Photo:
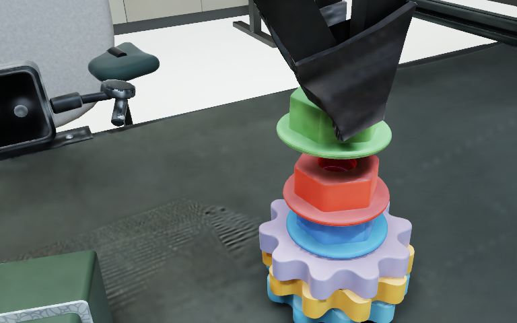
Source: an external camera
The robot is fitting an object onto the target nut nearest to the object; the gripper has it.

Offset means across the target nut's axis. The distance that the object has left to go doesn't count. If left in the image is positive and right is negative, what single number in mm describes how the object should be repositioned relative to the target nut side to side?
-1.8 mm
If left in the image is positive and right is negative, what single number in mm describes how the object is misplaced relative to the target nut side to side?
+1.8 mm
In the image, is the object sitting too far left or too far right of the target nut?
Left
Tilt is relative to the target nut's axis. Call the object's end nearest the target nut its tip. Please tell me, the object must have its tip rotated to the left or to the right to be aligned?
To the right.
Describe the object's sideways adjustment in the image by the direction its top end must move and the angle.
Left, 1.6°
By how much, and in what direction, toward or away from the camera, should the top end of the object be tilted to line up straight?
2.2° toward the camera
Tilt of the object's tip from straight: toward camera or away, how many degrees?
Toward, 2.2°
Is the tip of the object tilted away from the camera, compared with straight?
No
